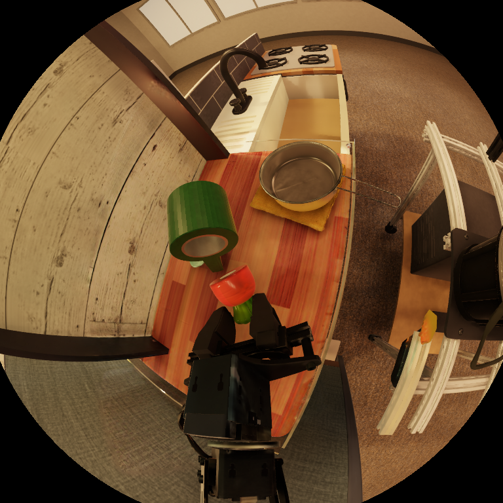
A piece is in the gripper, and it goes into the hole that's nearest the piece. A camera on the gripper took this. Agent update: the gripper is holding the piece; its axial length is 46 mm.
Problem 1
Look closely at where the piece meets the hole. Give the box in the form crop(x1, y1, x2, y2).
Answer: crop(140, 190, 270, 320)
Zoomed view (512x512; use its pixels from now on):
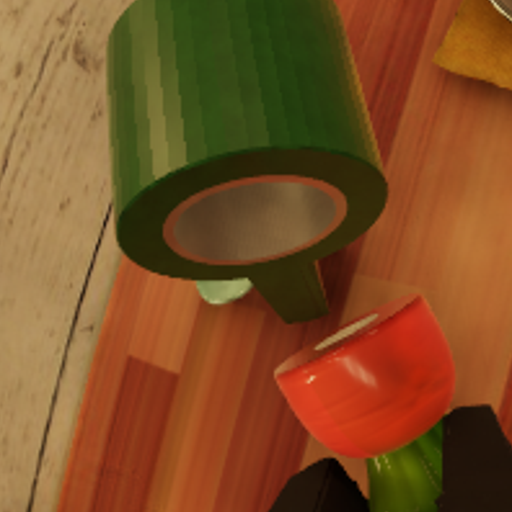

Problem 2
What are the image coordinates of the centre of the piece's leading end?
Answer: [344, 332]

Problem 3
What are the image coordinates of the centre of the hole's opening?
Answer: [254, 224]

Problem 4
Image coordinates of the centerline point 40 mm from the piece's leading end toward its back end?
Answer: [432, 485]

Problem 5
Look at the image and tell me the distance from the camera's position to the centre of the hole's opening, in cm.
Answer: 17.2 cm

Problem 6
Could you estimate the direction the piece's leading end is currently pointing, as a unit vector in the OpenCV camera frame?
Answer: [-0.47, -0.88, -0.05]

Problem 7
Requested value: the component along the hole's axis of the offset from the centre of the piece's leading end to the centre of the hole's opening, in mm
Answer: 30 mm

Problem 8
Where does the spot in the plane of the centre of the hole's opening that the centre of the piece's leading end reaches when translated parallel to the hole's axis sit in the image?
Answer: [316, 212]

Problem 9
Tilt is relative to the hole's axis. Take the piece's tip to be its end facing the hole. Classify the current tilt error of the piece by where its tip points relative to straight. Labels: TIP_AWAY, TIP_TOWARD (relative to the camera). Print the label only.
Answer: TIP_TOWARD

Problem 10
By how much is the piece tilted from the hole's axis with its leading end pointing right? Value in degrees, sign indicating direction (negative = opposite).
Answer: -16

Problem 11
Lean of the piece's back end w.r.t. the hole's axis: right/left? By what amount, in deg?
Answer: right, 16 deg

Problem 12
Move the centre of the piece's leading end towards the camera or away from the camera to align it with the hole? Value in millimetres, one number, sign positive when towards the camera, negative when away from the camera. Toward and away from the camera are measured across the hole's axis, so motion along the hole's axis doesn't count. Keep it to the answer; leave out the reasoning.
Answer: 0

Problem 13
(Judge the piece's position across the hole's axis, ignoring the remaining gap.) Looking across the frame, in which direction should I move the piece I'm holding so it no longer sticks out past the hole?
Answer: To the left.

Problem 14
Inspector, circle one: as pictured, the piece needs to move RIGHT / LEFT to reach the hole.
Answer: Left
